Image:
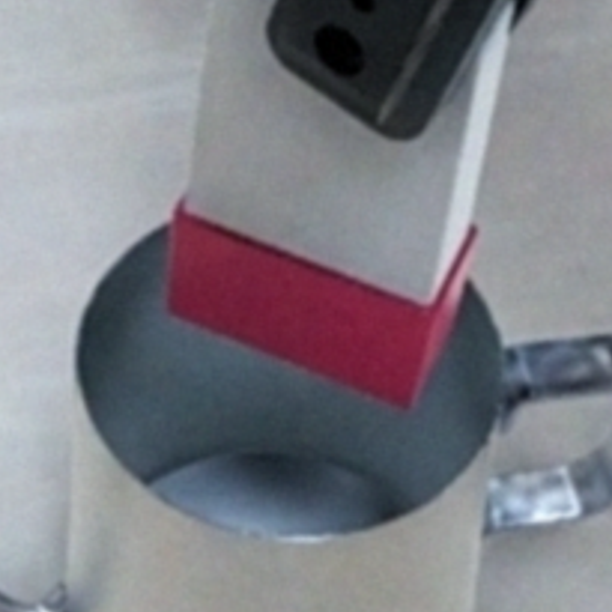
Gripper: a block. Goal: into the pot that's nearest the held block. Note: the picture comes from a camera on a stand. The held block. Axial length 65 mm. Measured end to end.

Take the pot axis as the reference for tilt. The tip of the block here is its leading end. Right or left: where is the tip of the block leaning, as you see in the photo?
left
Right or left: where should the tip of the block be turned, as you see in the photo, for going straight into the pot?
right
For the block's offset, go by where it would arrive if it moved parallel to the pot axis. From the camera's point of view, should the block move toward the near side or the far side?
Toward the near side.
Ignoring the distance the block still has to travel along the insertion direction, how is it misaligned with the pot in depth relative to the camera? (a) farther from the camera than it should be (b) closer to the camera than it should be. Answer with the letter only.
a
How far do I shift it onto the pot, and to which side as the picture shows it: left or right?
2.3 mm to the left
